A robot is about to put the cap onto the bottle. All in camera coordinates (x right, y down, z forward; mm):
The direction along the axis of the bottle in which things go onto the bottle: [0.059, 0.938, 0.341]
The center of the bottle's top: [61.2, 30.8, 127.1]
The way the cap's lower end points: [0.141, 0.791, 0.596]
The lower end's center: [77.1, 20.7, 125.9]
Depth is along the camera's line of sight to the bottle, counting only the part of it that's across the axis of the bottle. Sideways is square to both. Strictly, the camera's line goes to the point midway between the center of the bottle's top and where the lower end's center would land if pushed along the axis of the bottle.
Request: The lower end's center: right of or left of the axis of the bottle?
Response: right
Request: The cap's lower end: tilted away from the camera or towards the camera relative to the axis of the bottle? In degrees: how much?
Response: away, 17°
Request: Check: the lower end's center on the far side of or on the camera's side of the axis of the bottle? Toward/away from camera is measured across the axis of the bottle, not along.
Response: far side
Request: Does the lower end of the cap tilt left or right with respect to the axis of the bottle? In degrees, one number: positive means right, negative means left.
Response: -4
